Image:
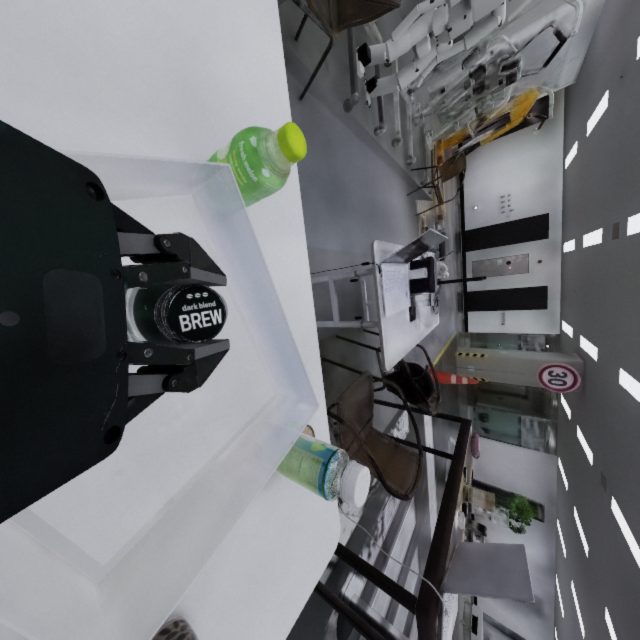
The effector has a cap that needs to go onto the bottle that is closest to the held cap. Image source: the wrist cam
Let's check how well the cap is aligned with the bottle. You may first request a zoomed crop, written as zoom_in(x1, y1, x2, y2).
zoom_in(100, 180, 290, 370)
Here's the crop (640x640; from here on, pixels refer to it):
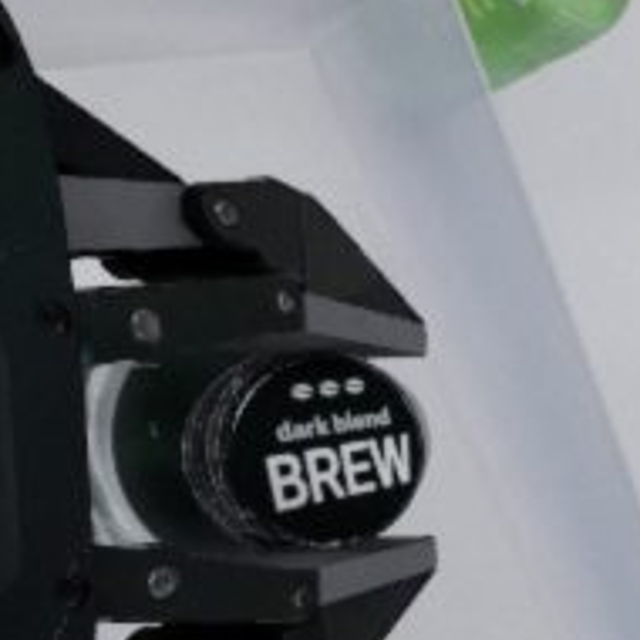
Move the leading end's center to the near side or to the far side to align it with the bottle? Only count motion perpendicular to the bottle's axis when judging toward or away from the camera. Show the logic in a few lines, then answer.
Leading end at (291, 451), bottle at (358, 440)
Gap along the axis ≈ 3.0 mm
Pushed straight on, it lands at (284, 451)
Its miss has a component of 74.5 px to the near side
Scale that way ≈ 4.97 px/mm
Offset = 74.5 / 4.97 = 15.0 mm
So: far side
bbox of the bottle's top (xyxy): [275, 362, 430, 516]
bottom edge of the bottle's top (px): (367, 518)
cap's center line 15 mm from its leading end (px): (329, 449)
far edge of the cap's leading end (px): (383, 444)
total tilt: 1°
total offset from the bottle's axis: 15.0 mm
